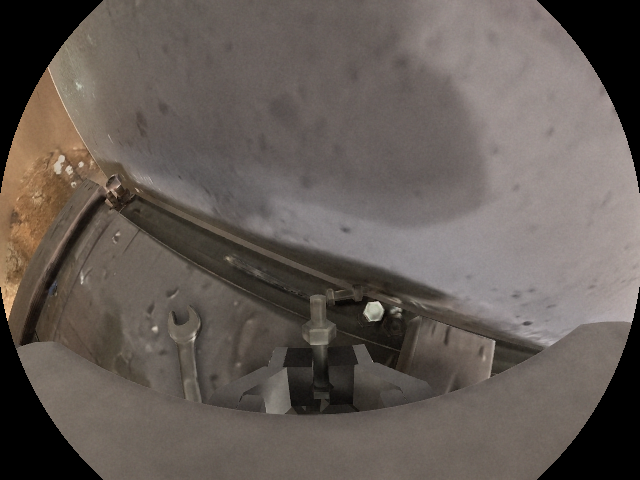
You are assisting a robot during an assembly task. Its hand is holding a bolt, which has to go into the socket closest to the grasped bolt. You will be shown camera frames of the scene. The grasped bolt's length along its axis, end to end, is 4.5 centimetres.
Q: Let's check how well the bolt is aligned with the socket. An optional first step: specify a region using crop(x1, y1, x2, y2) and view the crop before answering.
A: crop(210, 240, 380, 410)
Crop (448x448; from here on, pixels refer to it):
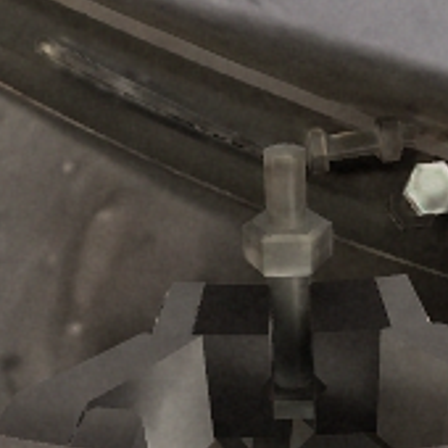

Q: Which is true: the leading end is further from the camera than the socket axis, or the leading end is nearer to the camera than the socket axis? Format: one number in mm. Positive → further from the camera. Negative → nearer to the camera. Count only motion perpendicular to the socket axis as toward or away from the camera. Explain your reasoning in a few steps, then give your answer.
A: Leading end at (293, 399), socket at (273, 429)
Gap along the axis ≈ 4.4 mm
Pushed straight in, it lands at (291, 419)
Its miss has a component of 12.0 px further from the camera
Scale that way ≈ 3.52 px/mm
Offset = 12.0 / 3.52 = 3.4 mm
So: 3.4

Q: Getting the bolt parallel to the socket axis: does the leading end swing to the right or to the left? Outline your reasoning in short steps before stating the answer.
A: Leading end at (293, 399)
30 mm back along its center line: (287, 244)
If it were straight, that would be at (308, 235)
The difference has a component of 19.8 px to the left
At about 7.0 px/mm, that's 19.8 / 7.0 = 2.8 mm
Its back end leans asin(2.8 / 30) = 5° that way, so its leading end points to the right
So: left

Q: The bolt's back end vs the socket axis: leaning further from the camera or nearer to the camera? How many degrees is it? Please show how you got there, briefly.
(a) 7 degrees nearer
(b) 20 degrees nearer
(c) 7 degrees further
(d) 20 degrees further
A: If it were straight, the bolt would be seen about 54° from end-on
It's seen about 47° from end-on
Its back end leans 54 - 47 = 7° nearer to the camera, so its leading end points further from the camera
So: a

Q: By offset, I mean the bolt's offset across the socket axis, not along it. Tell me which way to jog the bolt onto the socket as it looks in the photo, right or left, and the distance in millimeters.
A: Left, 2.8 millimeters

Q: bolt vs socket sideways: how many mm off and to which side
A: 2.8 mm, right
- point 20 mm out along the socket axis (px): (281, 328)
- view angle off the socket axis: 51 degrees
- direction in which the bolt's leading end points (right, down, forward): [0.03, 1.00, 0.07]
